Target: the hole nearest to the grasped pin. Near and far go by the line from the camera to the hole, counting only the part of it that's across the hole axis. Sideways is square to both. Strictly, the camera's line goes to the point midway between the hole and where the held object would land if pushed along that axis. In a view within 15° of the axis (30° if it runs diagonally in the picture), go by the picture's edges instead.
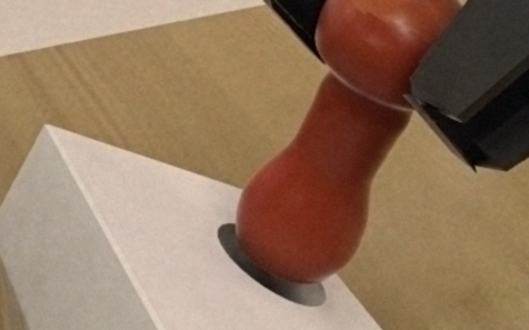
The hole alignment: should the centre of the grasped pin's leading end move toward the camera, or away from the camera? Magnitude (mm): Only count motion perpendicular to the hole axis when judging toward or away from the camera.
away, 0.1 mm
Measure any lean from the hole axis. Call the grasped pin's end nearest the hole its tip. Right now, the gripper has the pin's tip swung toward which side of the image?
Right
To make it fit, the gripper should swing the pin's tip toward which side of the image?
Left
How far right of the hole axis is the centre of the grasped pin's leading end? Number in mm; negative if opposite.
0.2
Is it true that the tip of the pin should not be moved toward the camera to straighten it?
No
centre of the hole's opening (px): [272, 263]
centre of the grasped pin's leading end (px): [284, 248]
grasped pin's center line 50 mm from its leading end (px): [403, 31]
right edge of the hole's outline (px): [325, 301]
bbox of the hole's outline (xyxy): [217, 223, 325, 306]
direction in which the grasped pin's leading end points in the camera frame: [-0.30, 0.72, 0.62]
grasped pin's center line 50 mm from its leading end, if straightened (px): [439, 35]
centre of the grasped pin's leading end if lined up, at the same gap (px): [283, 247]
